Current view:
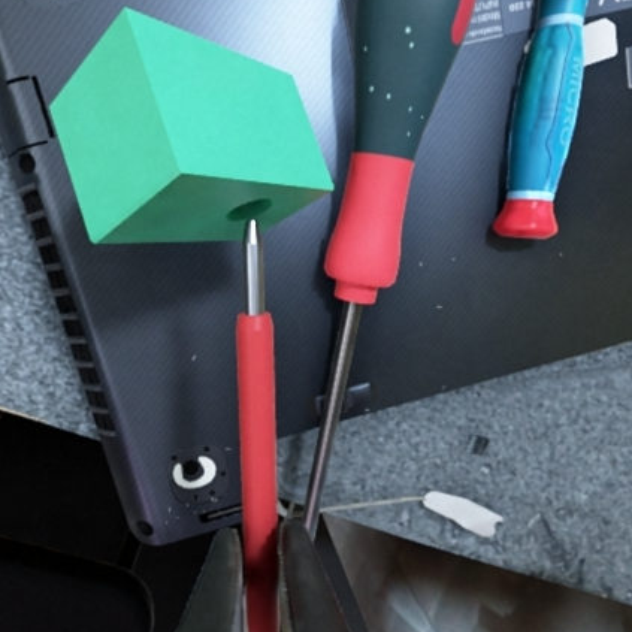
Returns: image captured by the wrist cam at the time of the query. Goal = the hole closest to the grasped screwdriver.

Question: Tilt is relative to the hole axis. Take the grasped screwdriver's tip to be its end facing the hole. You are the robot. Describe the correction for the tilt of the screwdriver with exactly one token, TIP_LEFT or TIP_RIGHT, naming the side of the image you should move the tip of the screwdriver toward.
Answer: TIP_LEFT

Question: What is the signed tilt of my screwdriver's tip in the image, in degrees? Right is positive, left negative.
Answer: 18°

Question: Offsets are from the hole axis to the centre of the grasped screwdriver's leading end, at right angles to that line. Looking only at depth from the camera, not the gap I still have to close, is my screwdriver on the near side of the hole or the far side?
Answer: It's on the far side.

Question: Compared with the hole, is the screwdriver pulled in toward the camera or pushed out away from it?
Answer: Pushed out

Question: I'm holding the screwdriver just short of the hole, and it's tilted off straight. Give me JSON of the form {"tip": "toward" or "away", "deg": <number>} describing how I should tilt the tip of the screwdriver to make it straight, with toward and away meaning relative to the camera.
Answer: {"tip": "away", "deg": 16}
